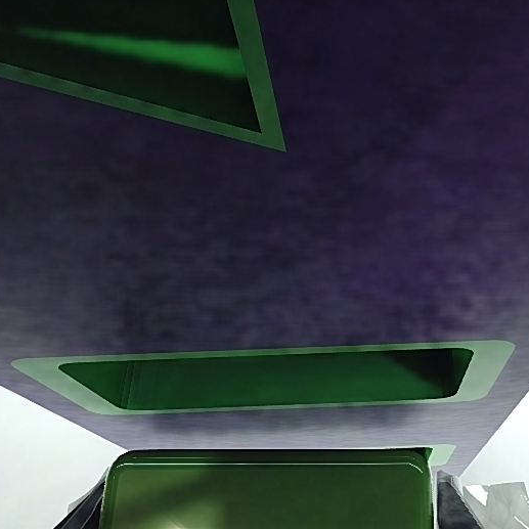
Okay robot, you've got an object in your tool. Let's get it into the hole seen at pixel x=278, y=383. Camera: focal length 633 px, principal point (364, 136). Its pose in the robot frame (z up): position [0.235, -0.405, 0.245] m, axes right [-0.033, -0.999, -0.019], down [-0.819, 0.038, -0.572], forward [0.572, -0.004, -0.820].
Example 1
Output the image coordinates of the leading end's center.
(277, 449)
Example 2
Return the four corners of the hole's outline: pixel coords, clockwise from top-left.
(50, 363), (476, 347), (454, 398), (123, 411)
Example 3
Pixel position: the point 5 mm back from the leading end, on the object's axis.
(275, 487)
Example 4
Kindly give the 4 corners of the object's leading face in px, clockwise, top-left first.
(110, 450), (151, 449), (411, 449), (429, 449)
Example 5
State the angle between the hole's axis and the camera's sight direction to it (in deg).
76
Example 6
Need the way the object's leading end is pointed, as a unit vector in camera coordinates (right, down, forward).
[0.00, -0.90, 0.44]
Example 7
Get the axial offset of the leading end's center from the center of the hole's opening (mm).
3.8
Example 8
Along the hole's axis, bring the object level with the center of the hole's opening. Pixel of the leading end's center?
(278, 422)
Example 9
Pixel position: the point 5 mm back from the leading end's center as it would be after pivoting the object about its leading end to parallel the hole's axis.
(276, 487)
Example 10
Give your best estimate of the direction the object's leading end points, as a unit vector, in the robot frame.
[0.99, -0.04, 0.15]
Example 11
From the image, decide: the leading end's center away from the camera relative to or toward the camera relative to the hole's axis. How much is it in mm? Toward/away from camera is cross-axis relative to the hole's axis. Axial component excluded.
23.7 mm away
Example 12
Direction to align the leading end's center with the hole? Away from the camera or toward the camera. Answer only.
Toward
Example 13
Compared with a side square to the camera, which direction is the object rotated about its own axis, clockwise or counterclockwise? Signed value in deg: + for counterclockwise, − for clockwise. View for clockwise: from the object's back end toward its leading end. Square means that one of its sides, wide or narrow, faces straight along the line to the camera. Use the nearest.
5
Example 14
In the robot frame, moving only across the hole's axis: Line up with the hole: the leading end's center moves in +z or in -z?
+z
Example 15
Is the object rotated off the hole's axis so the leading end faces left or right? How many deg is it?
1° right
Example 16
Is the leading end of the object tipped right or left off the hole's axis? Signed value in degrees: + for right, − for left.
1
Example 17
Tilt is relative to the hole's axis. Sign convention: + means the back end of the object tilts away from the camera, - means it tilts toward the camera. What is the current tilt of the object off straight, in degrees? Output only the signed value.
+9
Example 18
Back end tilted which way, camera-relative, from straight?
Away from the camera.
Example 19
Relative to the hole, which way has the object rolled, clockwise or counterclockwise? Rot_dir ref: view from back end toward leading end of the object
Clockwise
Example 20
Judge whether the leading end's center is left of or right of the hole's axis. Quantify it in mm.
0.3 mm right
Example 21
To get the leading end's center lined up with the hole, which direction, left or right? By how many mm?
0.3 mm left
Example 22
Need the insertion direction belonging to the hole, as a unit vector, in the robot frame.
[1.00, 0.00, 0.00]
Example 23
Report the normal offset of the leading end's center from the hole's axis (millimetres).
23.7
